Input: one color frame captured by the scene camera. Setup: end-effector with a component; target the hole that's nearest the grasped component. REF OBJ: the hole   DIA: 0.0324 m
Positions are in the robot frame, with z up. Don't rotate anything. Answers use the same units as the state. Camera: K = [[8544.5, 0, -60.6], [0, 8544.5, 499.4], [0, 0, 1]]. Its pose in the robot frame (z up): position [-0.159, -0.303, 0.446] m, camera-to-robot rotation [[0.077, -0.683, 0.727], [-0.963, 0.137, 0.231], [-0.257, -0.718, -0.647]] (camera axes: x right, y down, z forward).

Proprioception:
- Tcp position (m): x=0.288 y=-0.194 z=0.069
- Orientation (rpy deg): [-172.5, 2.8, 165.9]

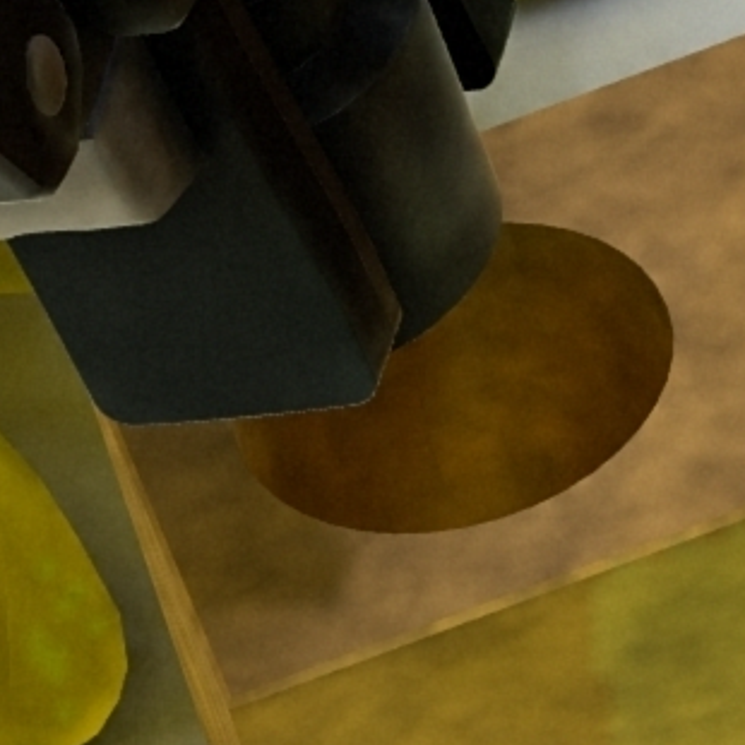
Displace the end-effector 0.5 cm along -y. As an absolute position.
x=0.288 y=-0.199 z=0.069
